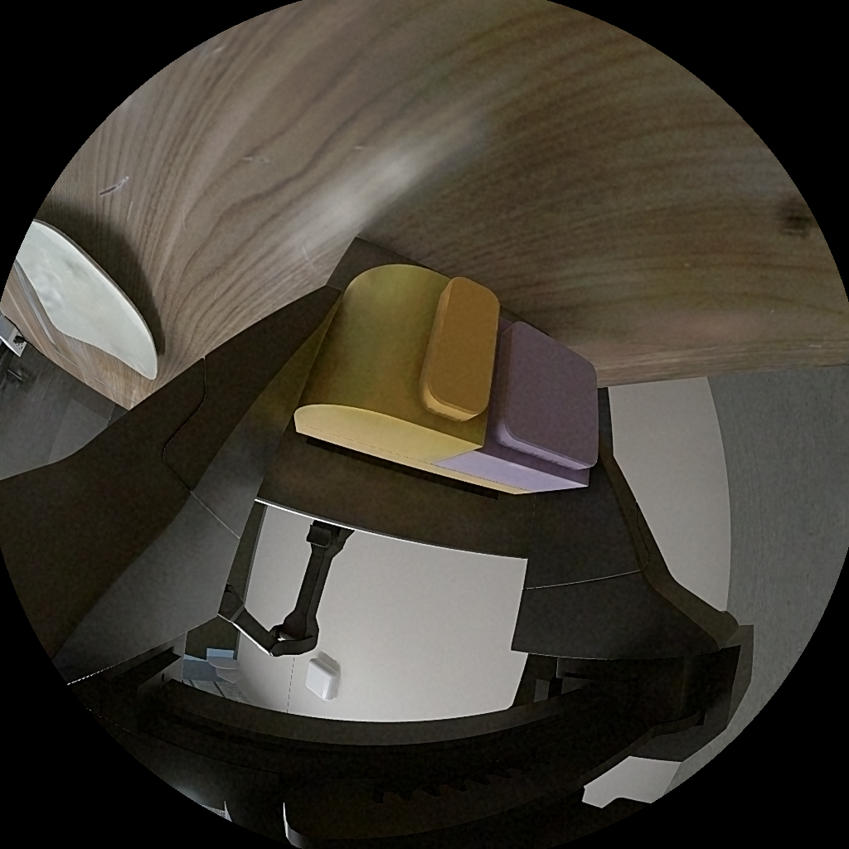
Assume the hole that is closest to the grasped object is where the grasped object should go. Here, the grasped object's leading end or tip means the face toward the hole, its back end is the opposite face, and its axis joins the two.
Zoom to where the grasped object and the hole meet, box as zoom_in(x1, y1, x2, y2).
zoom_in(210, 260, 600, 650)
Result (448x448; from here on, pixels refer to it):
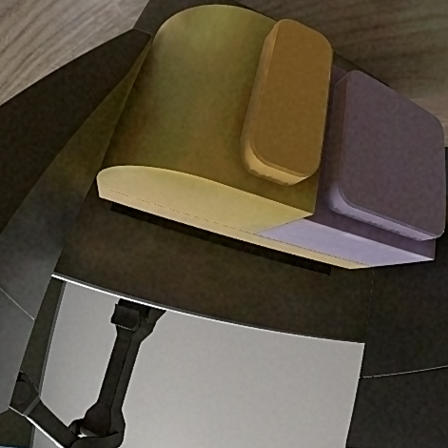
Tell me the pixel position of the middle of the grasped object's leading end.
[251, 175]
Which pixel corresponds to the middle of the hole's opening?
[242, 190]
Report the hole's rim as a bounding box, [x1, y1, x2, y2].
[107, 98, 340, 275]
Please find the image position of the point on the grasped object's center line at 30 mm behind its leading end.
[319, 125]
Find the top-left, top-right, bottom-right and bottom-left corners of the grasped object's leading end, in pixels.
[145, 75], [361, 160], [349, 268], [99, 197]
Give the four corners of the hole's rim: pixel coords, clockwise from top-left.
[148, 98], [340, 176], [330, 275], [107, 209]
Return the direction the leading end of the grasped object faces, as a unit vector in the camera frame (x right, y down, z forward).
[-0.36, 0.24, 0.90]
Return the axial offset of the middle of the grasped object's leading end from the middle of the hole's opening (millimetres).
12.3 mm
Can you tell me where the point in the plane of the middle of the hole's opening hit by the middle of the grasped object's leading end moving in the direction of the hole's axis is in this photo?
[232, 189]
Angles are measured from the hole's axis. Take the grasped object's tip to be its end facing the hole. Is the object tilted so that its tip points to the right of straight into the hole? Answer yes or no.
yes
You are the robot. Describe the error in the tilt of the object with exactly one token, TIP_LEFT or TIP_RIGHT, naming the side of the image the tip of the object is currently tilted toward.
TIP_RIGHT
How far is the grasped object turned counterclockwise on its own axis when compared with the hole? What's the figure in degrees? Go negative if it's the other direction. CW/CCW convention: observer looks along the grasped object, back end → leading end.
0
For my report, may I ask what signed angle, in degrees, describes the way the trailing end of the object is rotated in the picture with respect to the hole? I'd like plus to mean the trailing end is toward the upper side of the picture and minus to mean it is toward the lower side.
-3°
